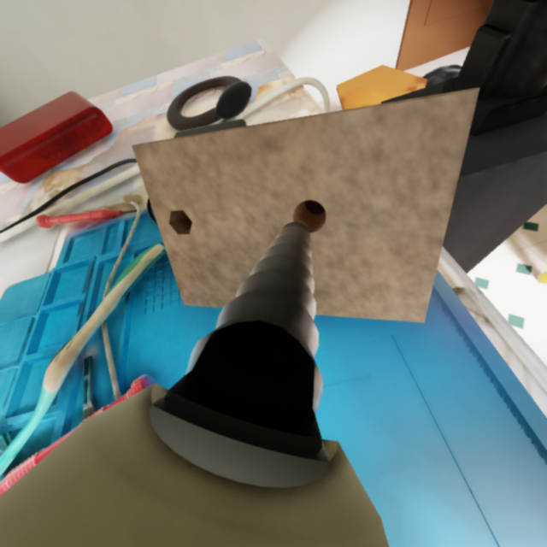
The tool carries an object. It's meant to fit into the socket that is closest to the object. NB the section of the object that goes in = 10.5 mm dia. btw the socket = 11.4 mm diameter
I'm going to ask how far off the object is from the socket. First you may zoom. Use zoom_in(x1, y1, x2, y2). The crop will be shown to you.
zoom_in(230, 150, 380, 300)
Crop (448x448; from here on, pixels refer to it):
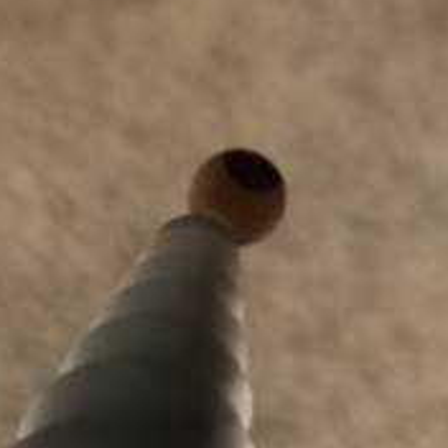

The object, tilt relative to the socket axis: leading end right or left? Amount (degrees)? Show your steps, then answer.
Leading end at [194, 258]
10 mm back along its center line: [177, 317]
If it were straight, that would be at [164, 310]
The difference has a component of 12.7 px right
At about 16.8 px/mm, that's 12.7 / 16.8 = 0.8 mm
Its back end leans asin(0.8 / 10) = 5° that way, so its leading end points left
Answer: Left, 5°

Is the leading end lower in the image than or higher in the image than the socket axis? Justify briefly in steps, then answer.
Leading end at [194, 258], socket at [236, 199]
Gap along the axis ≈ 34.0 mm
Pushed straight in, it lands at [245, 166]
Its miss has a component of 33.3 px toward the top of the picture
Scale that way ≈ 8.8 px/mm
Offset = 33.3 / 8.8 = 3.8 mm
Answer: Higher

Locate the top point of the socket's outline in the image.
[240, 148]

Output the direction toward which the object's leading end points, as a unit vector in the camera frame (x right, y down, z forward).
[0.18, -0.49, 0.85]

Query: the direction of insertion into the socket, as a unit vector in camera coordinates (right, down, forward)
[0.26, -0.45, 0.86]
